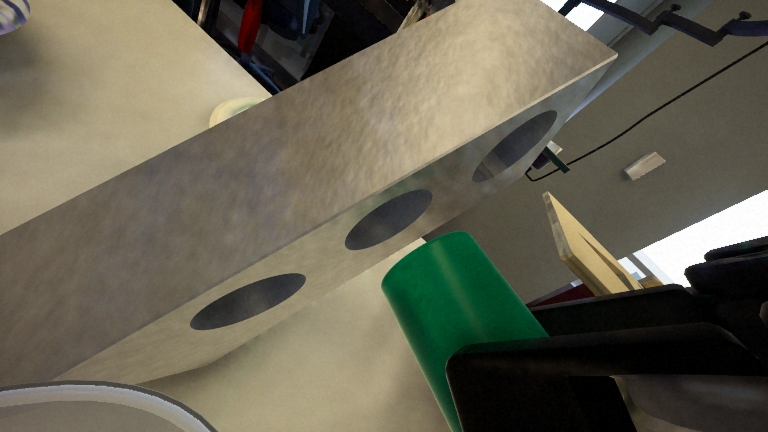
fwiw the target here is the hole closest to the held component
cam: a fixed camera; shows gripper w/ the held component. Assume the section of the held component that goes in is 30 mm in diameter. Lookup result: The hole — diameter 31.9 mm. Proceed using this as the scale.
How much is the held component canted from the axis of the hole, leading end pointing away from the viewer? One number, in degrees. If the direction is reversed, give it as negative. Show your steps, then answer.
If it were straight, the held component would be seen about 82° from end-on
It's seen about 74° from end-on
Its back end leans 82 - 74 = 8° toward the viewer, so its leading end points away from the viewer
=> 8
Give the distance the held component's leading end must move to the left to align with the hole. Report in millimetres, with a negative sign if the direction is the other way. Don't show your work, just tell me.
2.6
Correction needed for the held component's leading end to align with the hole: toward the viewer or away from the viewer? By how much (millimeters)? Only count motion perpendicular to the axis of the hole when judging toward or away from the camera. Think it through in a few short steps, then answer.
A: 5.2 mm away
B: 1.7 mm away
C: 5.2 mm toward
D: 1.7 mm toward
Leading end at [425, 261], hole at [390, 222]
Gap along the axis ≈ 16.4 mm
Pushed straight in, it lands at [396, 216]
Its miss has a component of 1.7 px toward the viewer
Scale that way ≈ 1.03 px/mm
Offset = 1.7 / 1.03 = 1.7 mm
=> B
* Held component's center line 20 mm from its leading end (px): [467, 327]
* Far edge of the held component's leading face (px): [431, 271]
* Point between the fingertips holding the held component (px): [497, 372]
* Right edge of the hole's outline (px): [432, 195]
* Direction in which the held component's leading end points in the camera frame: [-0.45, -0.75, 0.49]
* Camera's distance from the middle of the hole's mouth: 8.1 cm
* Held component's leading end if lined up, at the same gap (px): [418, 266]
